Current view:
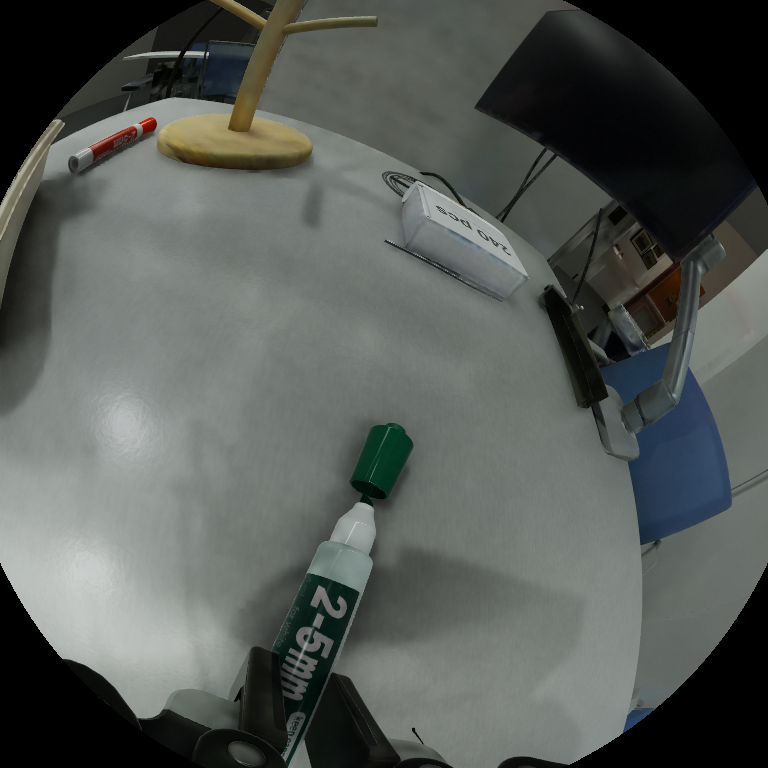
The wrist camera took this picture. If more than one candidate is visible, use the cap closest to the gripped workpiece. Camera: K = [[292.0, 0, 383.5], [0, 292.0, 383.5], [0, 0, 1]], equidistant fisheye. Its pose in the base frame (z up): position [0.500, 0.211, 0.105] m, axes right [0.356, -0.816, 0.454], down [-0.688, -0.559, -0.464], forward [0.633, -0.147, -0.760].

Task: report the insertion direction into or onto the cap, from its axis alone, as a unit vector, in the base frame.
[1.00, 0.00, 0.00]
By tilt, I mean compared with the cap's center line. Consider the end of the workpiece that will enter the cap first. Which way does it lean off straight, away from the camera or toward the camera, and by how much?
Away from the camera, 9°
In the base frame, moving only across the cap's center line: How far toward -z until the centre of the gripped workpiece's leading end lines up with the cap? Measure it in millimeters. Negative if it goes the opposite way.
3
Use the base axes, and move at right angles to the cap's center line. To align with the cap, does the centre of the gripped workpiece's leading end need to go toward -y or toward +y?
-y
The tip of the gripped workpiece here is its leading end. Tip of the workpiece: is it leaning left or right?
Left.
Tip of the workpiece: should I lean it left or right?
Right.
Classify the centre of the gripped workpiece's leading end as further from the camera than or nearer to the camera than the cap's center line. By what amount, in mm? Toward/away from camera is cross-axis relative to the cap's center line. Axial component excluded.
nearer, 3 mm
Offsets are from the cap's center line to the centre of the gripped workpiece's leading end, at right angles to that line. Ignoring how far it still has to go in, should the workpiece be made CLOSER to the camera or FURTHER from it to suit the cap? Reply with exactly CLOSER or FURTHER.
FURTHER
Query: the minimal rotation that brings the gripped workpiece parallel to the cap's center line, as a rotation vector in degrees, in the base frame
[0, -9, 0]
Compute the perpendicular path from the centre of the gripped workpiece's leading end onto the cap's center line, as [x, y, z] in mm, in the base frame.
[0.0, -0.9, -2.5]
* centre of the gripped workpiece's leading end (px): (366, 495)
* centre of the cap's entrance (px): (368, 490)
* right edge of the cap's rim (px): (386, 497)
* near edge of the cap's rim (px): (371, 484)
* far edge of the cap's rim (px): (366, 495)
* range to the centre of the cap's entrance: 10.6 cm
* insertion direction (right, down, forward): [0.36, -0.69, 0.63]
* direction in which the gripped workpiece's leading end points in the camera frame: [0.28, -0.60, 0.75]
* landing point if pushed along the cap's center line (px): (369, 487)
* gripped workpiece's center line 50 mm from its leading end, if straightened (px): (304, 627)
